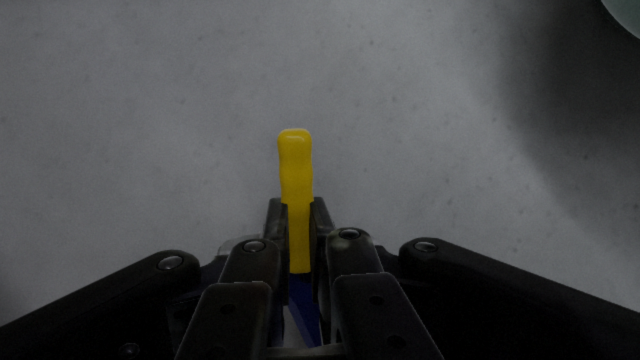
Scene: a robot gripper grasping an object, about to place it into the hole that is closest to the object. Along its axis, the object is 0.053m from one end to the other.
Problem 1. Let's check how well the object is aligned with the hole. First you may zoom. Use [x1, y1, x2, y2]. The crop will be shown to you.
[190, 130, 360, 300]
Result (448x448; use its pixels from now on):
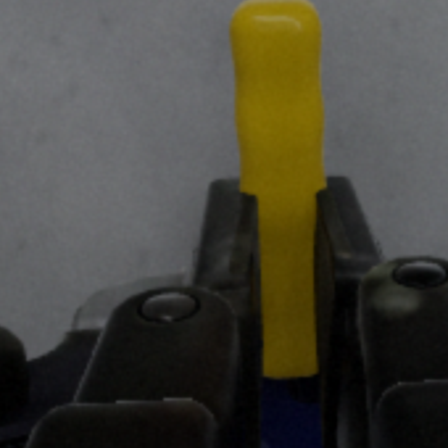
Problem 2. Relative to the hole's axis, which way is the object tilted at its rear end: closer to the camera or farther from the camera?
Farther
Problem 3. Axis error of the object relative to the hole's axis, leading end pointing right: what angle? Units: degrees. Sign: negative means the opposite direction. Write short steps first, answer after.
Leading end at [291, 364]
50 mm back along its center line: [275, 21]
If it were straight, that would be at [167, 63]
The difference has a component of 117.6 px right
At about 8.18 px/mm, that's 117.6 / 8.18 = 14.4 mm
Its rear end leans asin(14.4 / 50) = 17° that way, so its leading end points left
=> -17
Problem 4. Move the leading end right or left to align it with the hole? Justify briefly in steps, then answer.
Leading end at [291, 364], hole at [336, 358]
Gap along the axis ≈ 1.5 mm
Pushed straight in, it lands at [294, 371]
Its miss has a component of 43.8 px left
Scale that way ≈ 6.93 px/mm
Offset = 43.8 / 6.93 = 6.3 mm
=> Right
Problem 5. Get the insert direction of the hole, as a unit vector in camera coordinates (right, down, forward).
[0.26, 0.83, 0.49]
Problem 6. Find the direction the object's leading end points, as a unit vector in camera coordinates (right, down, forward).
[0.03, 0.95, 0.30]
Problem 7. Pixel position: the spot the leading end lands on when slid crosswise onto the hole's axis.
[334, 351]
